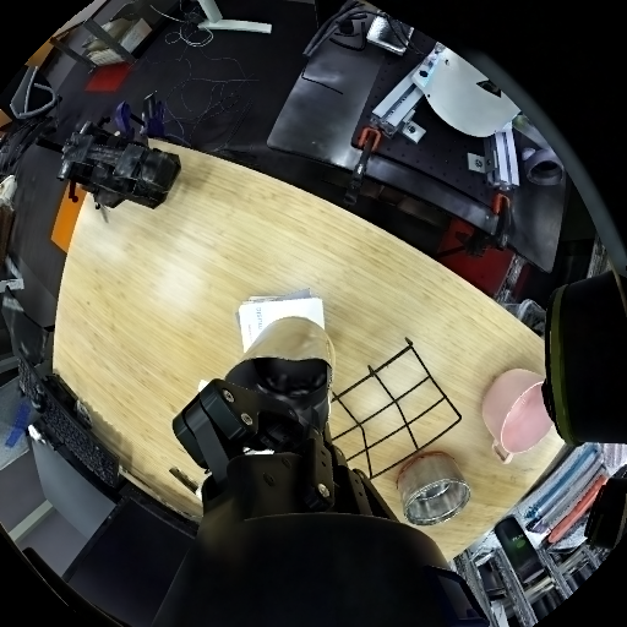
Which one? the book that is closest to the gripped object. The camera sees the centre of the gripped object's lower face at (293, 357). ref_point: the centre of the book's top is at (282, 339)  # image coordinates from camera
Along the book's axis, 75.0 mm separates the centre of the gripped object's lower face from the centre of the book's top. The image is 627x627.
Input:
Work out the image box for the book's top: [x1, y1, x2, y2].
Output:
[237, 297, 328, 375]
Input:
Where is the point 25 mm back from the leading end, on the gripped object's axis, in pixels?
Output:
(288, 368)
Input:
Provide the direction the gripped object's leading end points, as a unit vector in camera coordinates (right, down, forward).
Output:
[0.07, -0.17, 0.98]
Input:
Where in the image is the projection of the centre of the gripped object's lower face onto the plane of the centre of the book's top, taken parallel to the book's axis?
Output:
(302, 338)
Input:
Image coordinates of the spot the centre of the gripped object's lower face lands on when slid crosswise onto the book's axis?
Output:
(266, 358)
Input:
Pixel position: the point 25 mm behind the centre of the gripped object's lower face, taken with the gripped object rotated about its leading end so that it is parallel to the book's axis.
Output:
(288, 367)
